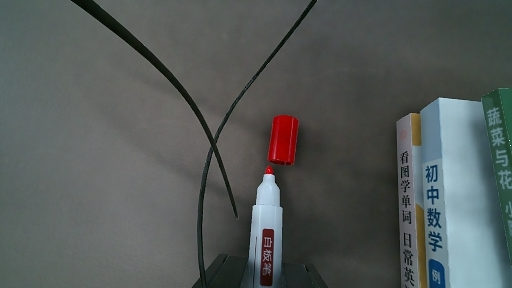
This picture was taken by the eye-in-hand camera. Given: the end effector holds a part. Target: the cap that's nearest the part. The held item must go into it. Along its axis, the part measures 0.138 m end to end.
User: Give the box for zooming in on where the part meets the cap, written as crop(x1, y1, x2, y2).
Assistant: crop(220, 140, 320, 240)
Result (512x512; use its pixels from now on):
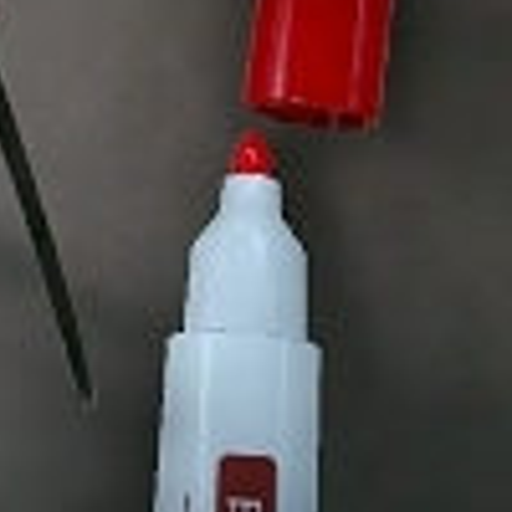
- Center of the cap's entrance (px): (309, 116)
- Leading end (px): (253, 134)
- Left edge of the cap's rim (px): (253, 108)
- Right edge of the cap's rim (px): (366, 124)
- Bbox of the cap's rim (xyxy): [254, 104, 366, 128]
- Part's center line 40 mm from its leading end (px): (236, 501)
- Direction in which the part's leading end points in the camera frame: [0.07, -0.91, 0.42]
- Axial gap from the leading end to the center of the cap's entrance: 4 mm
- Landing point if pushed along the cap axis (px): (258, 104)

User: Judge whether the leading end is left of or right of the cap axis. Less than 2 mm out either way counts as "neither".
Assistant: Left

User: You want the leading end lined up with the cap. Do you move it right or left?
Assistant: Right

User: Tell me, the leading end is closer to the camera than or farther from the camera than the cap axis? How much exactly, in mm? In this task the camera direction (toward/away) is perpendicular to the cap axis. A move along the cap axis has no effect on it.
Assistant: Can't tell exactly from this view: probably between 7 mm closer and 10 mm farther. A closer look or another angle would help.

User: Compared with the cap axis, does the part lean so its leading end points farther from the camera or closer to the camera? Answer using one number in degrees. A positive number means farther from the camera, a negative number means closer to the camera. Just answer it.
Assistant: +11

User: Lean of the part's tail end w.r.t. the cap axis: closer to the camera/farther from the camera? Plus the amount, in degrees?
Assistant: Closer, 11°

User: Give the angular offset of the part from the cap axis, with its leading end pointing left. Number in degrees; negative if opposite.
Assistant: +5
